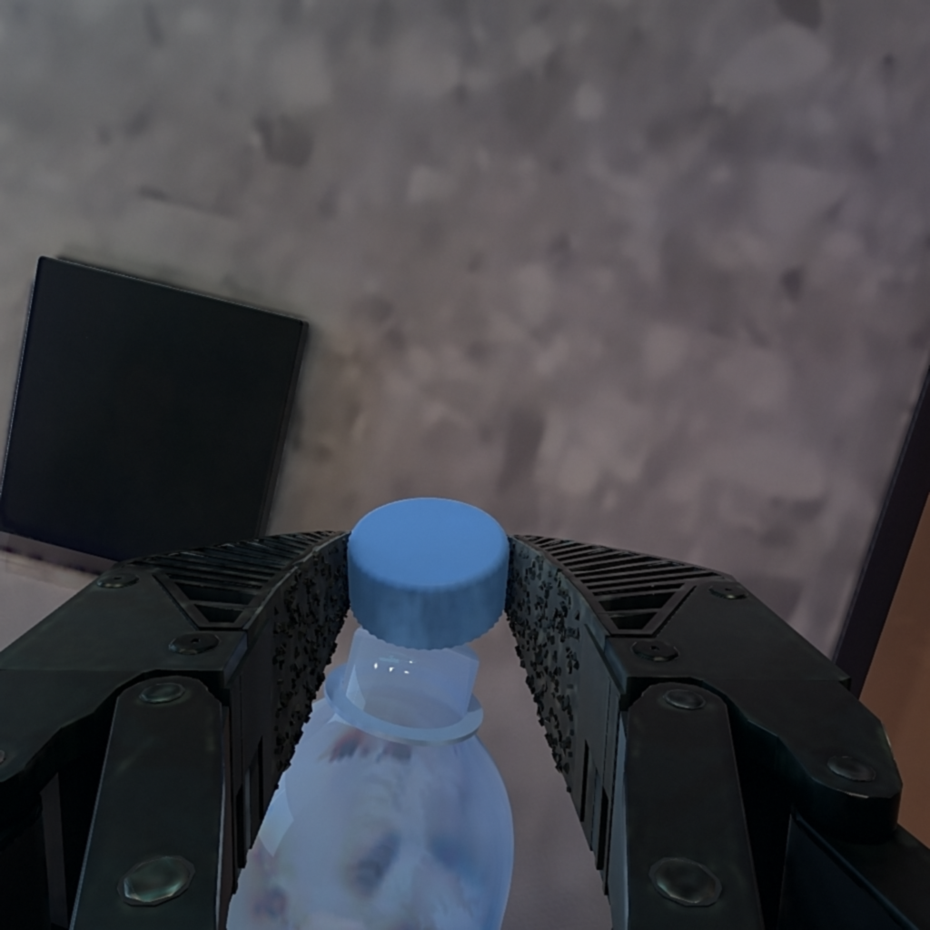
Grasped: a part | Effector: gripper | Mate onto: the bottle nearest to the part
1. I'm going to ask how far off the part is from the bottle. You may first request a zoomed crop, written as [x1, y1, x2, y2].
[270, 460, 550, 740]
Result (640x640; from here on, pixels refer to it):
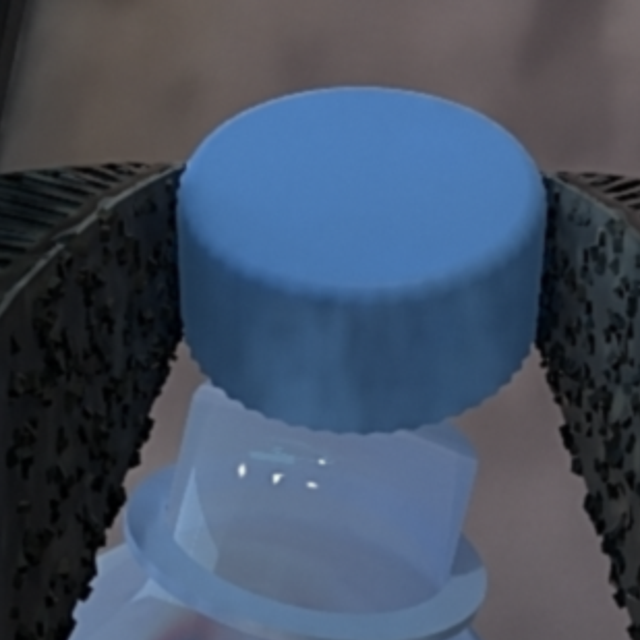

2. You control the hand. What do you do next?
Swing the part's tail end 10 deg to the right and 21 deg away from the viewer, pivoting on its bottom. Then slide it straight on.

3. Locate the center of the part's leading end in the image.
(360, 311)

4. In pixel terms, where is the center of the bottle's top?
(335, 428)

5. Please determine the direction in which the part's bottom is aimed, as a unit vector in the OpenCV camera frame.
[-0.04, 0.87, 0.48]

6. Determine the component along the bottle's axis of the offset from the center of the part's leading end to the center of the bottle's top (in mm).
10.6

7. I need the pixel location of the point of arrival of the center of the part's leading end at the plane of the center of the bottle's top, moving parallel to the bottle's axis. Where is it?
(332, 425)
